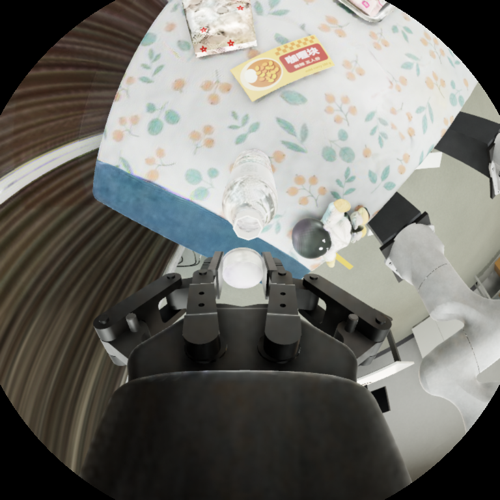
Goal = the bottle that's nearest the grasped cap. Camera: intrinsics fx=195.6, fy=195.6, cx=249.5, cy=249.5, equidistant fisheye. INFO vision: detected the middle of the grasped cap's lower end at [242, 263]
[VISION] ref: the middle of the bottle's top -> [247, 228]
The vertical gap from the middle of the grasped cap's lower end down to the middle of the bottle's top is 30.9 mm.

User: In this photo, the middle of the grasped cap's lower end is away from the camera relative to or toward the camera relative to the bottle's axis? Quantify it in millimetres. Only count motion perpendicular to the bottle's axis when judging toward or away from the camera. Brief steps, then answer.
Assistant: Leading end at [242, 263], bottle at [247, 228]
Gap along the axis ≈ 30.9 mm
Pushed straight on, it lands at [244, 239]
Its miss has a component of 11.2 px away from the camera
Scale that way ≈ 0.93 px/mm
Offset = 11.2 / 0.93 = 12.0 mm
=> away, 12.0 mm
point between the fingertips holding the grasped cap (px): [242, 265]
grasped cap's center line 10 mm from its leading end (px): [242, 272]
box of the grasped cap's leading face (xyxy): [222, 247, 262, 276]
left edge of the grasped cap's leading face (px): [222, 262]
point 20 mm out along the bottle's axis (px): [246, 242]
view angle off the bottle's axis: 33 degrees
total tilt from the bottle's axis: 3 degrees
